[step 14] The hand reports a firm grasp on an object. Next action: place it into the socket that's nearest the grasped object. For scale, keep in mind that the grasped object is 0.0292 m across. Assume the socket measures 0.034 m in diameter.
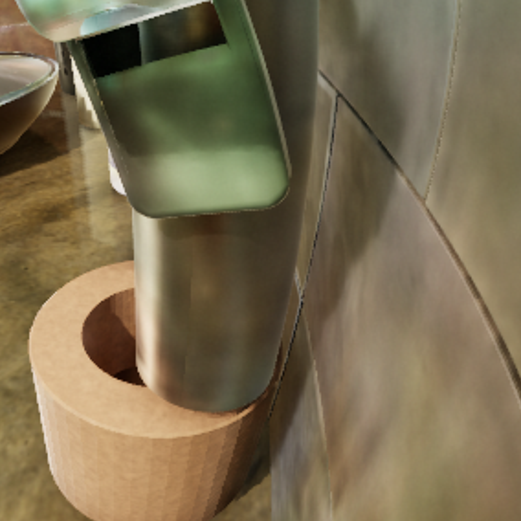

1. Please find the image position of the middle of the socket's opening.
[156, 331]

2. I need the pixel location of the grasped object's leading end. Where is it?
[205, 360]

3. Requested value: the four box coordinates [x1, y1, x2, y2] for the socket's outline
[81, 285, 230, 387]

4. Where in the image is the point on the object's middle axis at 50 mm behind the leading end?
[220, 119]

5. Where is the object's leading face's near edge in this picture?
[202, 414]

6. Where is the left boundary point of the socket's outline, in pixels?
[82, 325]

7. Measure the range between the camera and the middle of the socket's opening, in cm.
11.9 cm

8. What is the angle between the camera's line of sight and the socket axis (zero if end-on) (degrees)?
48°

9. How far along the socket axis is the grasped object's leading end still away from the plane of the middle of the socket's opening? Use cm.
0.20 cm

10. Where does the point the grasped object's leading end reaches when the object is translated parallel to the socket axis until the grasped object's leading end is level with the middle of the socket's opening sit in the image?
[204, 367]

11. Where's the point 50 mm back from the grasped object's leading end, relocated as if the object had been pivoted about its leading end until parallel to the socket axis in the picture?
[222, 121]

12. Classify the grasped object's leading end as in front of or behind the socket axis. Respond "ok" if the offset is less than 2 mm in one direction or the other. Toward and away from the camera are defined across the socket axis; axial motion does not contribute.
In front

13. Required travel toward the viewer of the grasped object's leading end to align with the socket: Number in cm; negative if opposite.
-0.98

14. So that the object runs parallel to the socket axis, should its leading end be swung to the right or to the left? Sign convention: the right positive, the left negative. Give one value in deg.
0

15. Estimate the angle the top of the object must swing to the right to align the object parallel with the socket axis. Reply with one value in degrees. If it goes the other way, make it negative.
0

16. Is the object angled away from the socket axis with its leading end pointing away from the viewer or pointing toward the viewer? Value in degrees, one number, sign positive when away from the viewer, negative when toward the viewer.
-1
